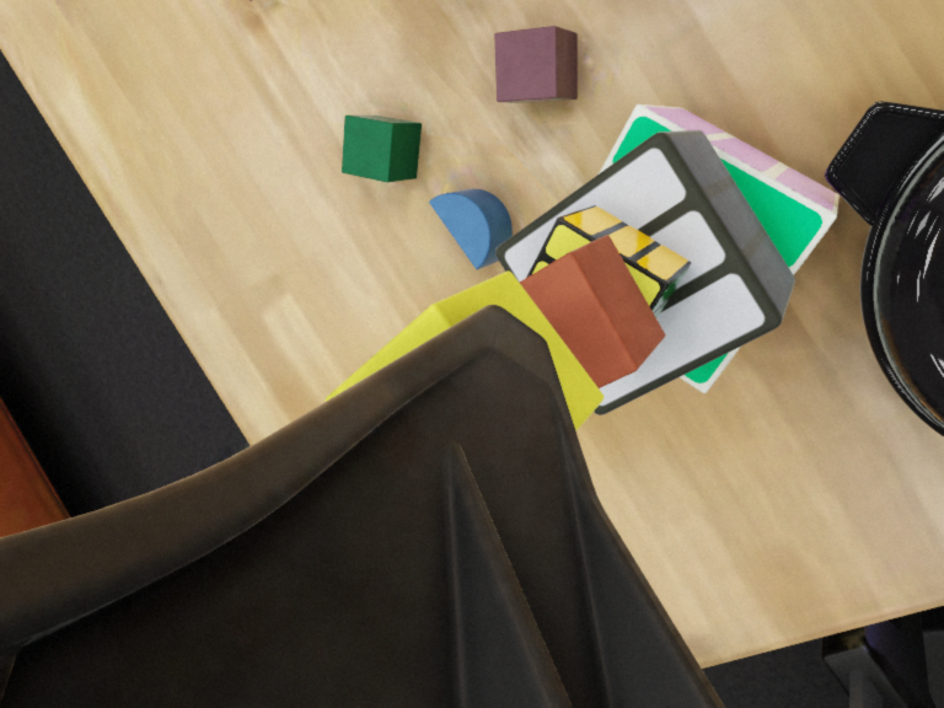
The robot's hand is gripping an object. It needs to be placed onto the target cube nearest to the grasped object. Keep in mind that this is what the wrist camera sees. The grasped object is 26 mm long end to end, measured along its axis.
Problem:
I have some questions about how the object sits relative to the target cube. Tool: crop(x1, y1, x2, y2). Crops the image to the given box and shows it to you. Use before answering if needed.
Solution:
crop(320, 100, 670, 450)
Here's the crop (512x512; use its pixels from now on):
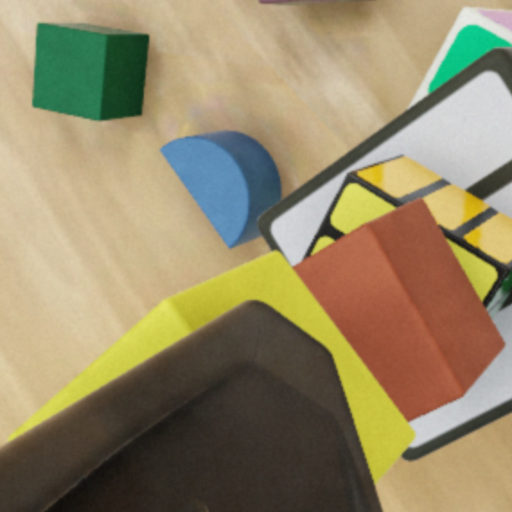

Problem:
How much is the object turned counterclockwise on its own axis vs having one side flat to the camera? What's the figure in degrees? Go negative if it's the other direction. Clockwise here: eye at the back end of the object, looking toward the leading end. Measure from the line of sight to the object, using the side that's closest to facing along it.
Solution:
0.1

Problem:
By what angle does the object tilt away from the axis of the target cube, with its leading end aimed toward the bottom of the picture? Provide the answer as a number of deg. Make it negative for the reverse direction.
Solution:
0.1

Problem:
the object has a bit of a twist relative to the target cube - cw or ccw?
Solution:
ccw

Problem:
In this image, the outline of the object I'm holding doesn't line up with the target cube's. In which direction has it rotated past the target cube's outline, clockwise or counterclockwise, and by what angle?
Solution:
Counterclockwise, 7.7°.

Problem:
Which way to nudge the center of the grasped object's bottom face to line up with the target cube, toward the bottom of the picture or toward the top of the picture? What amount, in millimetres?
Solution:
down, 0.3 mm
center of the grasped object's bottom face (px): (267, 401)
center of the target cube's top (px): (335, 352)
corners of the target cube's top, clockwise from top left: (215, 311), (366, 220), (466, 397), (307, 471)
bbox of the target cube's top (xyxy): [215, 220, 466, 471]
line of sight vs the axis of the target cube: 26.0°
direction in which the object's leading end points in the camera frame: [0.44, -0.28, 0.85]
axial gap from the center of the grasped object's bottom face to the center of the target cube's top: 22.4 mm
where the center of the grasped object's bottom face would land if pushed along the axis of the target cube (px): (336, 350)
